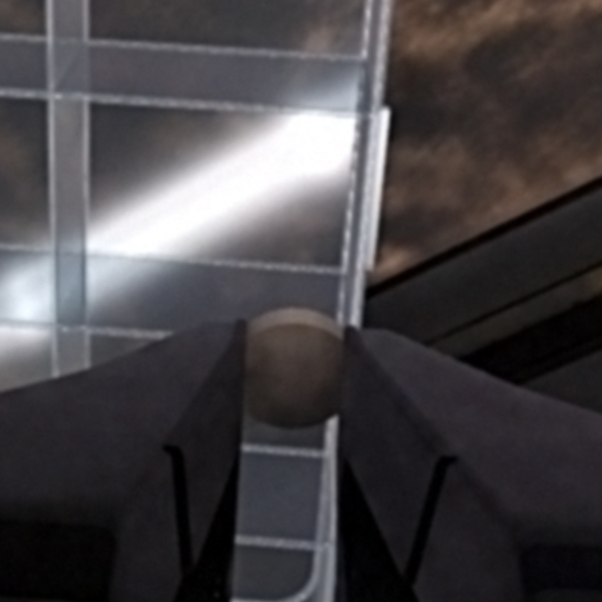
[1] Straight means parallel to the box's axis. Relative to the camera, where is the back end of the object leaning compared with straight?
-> Away from the camera
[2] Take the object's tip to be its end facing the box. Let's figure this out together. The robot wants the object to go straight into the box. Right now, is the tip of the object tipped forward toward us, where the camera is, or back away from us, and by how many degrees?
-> Forward toward us, 7 degrees.
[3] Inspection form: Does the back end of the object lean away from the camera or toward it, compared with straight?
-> The back end leans 7° away from the camera.
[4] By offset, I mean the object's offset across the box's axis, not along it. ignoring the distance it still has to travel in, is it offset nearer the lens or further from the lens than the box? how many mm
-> further from the lens, 6.9 mm
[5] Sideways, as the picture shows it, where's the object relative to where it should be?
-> Too far right
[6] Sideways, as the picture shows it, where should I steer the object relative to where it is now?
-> Further left
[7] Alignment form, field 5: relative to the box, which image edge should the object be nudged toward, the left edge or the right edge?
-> Left edge
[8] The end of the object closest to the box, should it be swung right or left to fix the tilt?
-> It should be swung right.
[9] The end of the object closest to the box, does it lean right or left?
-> It leans left.
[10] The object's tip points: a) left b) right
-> a
